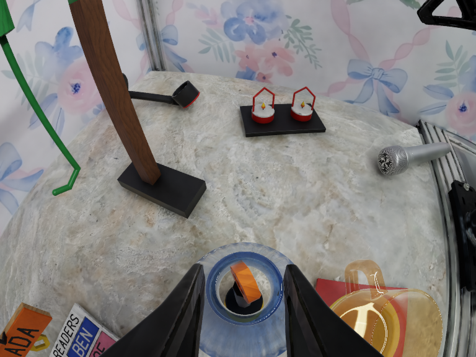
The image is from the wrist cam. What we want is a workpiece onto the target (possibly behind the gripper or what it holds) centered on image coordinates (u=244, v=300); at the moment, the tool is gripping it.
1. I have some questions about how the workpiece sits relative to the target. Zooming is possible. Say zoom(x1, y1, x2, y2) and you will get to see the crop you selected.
zoom(120, 147, 330, 357)
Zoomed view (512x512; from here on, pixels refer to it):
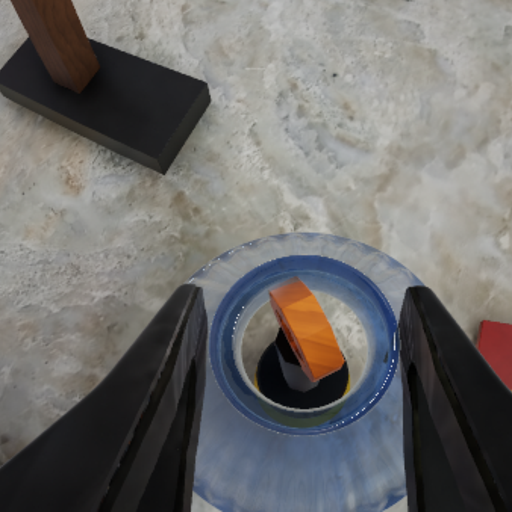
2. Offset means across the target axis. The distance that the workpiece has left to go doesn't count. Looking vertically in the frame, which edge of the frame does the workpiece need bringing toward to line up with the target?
The top edge
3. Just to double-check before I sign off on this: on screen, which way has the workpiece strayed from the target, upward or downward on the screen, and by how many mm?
Downward, 2.4 mm
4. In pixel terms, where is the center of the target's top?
[302, 374]
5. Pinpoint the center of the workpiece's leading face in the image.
[303, 379]
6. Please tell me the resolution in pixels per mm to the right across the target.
3.2
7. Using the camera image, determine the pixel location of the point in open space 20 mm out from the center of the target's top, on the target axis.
[302, 366]
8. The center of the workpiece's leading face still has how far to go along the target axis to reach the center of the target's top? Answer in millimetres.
Unclear from nearly end-on: about 0 to 18 mm. A side view would settle it.
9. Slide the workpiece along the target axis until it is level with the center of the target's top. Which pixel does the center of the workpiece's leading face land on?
[303, 381]
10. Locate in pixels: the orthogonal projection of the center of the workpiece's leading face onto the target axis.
[302, 371]
